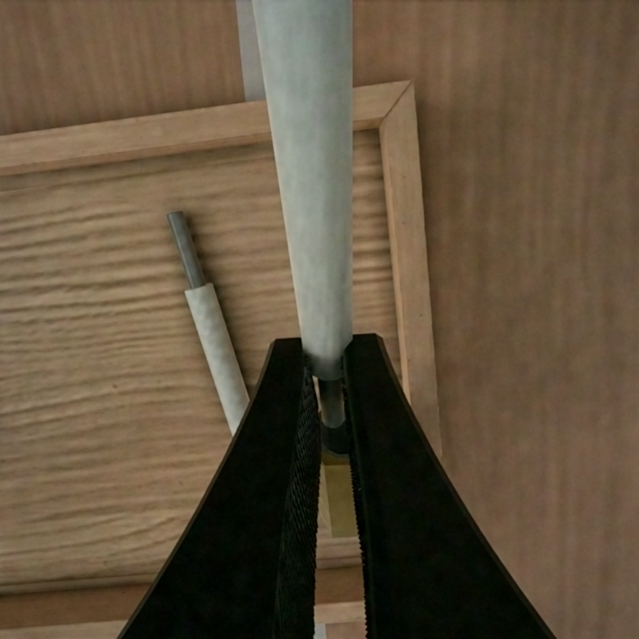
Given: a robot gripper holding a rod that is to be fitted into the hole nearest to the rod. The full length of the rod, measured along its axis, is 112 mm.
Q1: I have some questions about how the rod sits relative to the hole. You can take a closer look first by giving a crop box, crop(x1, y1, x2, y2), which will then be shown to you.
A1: crop(230, 290, 420, 480)
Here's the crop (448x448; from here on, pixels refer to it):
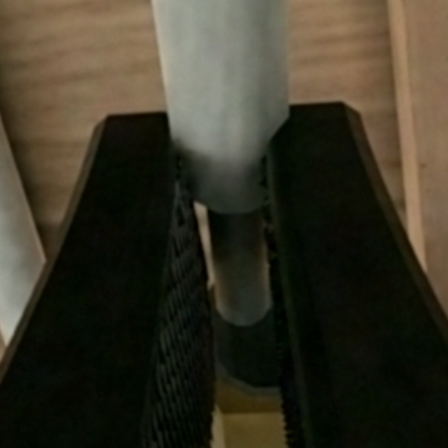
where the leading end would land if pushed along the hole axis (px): (245, 337)
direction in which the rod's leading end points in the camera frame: [0.06, 0.61, 0.79]
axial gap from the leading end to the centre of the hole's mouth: 6.0 mm
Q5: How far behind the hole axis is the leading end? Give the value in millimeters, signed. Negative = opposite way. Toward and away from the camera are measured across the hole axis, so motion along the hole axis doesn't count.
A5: 0.2
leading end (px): (243, 302)
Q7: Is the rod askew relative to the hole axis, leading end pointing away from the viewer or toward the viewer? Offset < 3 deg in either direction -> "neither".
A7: away
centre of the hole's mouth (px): (267, 338)
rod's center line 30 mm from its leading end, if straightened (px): (225, 68)
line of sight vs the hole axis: 30 deg
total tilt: 6 deg
